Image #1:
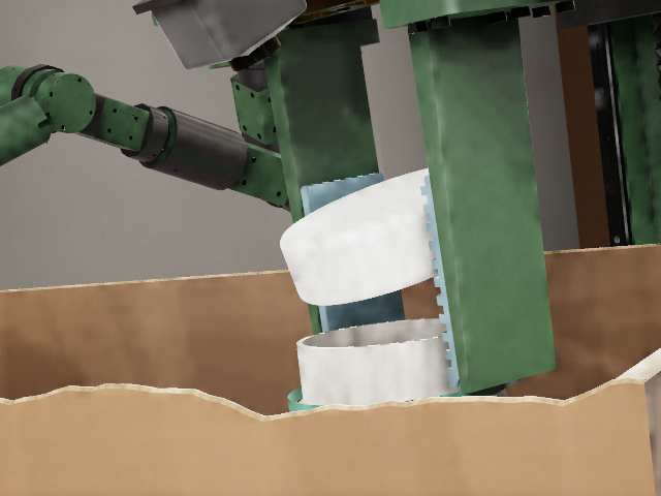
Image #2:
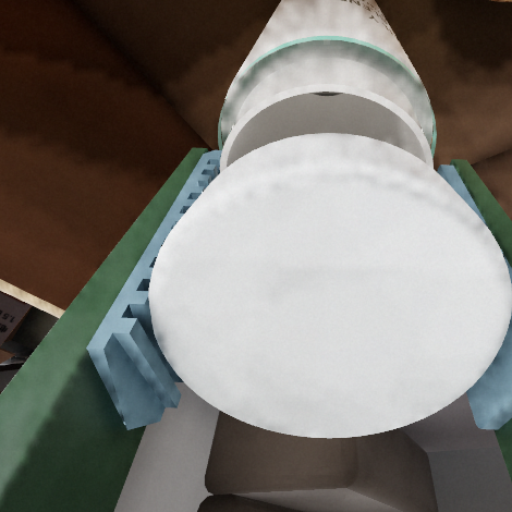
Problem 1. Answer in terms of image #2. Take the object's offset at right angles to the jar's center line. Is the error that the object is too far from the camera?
Yes
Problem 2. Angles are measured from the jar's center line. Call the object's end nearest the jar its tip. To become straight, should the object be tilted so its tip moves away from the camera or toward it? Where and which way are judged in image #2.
It should be tilted so its tip moves toward the camera.
